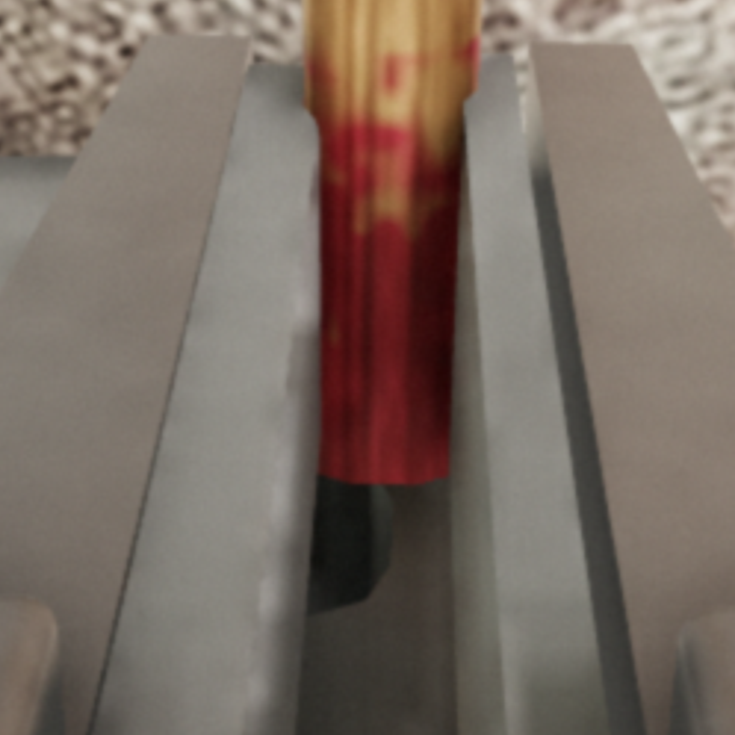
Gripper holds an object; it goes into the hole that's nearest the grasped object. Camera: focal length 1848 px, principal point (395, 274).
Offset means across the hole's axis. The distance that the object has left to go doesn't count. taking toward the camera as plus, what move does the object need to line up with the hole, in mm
-2.1 mm
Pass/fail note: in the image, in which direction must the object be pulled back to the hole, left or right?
Left
